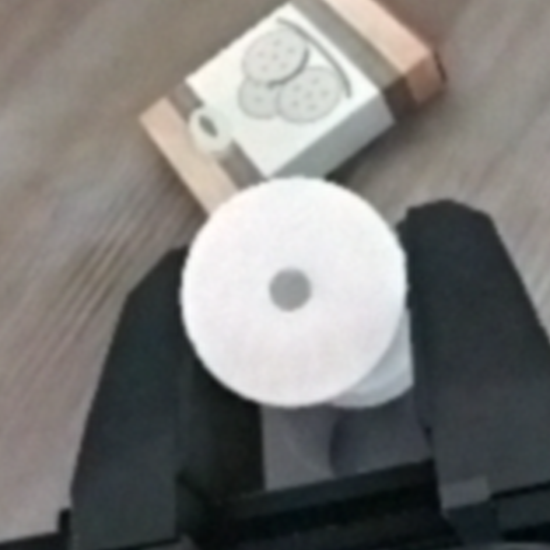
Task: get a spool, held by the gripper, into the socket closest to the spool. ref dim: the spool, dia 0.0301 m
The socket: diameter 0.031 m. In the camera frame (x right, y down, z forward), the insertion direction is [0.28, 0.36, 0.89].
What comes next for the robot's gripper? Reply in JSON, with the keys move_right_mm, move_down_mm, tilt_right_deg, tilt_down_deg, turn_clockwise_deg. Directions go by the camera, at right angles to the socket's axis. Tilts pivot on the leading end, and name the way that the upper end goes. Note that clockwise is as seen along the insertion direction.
{"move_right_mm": -2.2, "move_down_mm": 10.8, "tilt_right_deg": -6, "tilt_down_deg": -19, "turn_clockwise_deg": 0}
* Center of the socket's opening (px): (359,399)
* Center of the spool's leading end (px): (355,322)
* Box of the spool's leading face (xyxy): [273, 237, 440, 407]
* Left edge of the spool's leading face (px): (272,331)
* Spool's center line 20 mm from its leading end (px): (333,311)
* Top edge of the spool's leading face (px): (350,238)
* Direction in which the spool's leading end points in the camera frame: [0.16, 0.04, 0.99]
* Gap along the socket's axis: 1.0 cm
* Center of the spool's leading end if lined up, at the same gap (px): (342,380)
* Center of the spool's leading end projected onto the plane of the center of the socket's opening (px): (371,343)
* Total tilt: 20 degrees
